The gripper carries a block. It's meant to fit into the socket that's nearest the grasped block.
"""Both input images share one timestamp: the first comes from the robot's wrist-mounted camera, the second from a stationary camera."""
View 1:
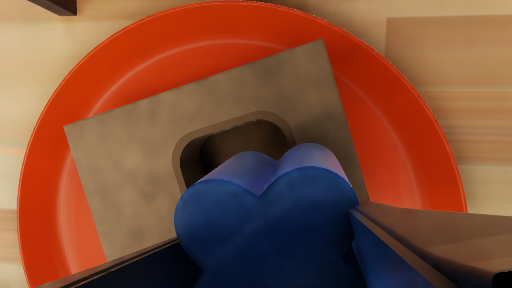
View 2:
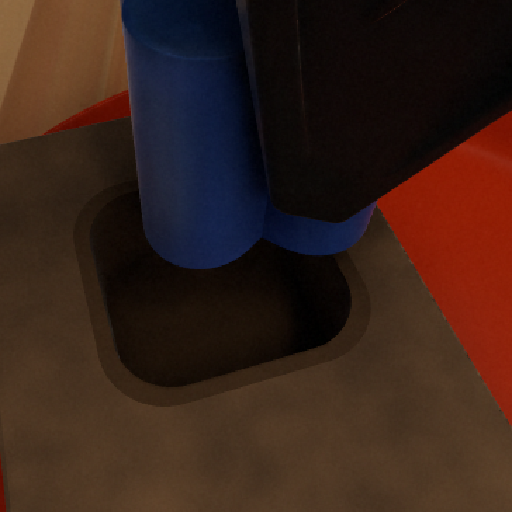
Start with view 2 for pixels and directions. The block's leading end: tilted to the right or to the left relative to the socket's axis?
Left
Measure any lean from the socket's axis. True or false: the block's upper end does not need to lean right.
true
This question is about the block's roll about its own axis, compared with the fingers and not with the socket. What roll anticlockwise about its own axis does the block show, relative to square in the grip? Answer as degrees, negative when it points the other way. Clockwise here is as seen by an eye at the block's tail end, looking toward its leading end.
-6
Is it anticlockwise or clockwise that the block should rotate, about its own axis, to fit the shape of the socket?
Anticlockwise
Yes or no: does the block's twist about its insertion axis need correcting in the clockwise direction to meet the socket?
No
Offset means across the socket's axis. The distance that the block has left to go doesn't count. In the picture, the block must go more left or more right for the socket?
More left
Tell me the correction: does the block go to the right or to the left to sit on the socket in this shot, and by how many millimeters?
To the left, 4.7 millimeters
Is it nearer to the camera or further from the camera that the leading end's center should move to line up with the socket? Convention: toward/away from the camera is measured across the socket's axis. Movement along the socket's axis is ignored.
Nearer
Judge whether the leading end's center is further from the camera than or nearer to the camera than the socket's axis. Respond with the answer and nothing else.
Further
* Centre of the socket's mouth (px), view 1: (240, 182)
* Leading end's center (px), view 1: (283, 204)
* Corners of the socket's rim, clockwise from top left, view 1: (172, 144), (278, 111), (311, 222), (205, 249)
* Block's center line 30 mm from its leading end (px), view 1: (274, 244)
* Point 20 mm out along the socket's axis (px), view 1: (226, 197)
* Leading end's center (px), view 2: (245, 172)
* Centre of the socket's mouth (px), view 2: (214, 262)
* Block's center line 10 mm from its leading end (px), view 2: (250, 130)
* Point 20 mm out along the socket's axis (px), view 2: (214, 181)
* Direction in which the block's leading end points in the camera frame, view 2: [-0.01, 0.61, 0.79]
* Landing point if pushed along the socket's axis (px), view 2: (244, 193)
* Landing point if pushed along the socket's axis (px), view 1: (284, 200)
